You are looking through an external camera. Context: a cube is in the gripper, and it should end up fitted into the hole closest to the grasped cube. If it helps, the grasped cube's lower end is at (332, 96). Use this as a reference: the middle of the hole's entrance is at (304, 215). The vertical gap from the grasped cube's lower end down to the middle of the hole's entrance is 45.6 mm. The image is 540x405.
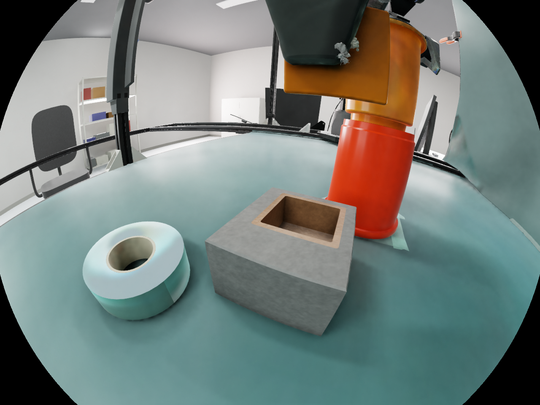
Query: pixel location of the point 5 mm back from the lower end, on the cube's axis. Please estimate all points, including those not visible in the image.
(333, 80)
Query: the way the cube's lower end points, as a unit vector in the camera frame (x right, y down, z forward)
[0.00, 0.85, 0.53]
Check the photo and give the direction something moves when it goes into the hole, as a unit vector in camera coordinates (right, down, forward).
[-0.05, 0.89, 0.45]
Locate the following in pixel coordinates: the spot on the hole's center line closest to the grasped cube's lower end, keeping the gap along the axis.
(319, 98)
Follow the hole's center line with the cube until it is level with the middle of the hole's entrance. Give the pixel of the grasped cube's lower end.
(312, 232)
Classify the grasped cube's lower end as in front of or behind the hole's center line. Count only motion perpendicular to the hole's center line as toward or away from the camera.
in front
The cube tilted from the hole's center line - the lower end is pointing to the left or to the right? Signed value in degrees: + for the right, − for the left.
1.4
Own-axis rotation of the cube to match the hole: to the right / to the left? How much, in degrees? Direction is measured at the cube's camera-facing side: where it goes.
12.9 deg left
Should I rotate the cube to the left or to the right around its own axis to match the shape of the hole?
left
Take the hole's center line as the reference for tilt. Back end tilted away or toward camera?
toward
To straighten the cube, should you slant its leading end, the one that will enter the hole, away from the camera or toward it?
toward
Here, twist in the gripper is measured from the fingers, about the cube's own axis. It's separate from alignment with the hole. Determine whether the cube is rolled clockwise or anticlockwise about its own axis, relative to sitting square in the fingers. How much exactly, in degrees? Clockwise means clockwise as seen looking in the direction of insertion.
12.7 deg anticlockwise
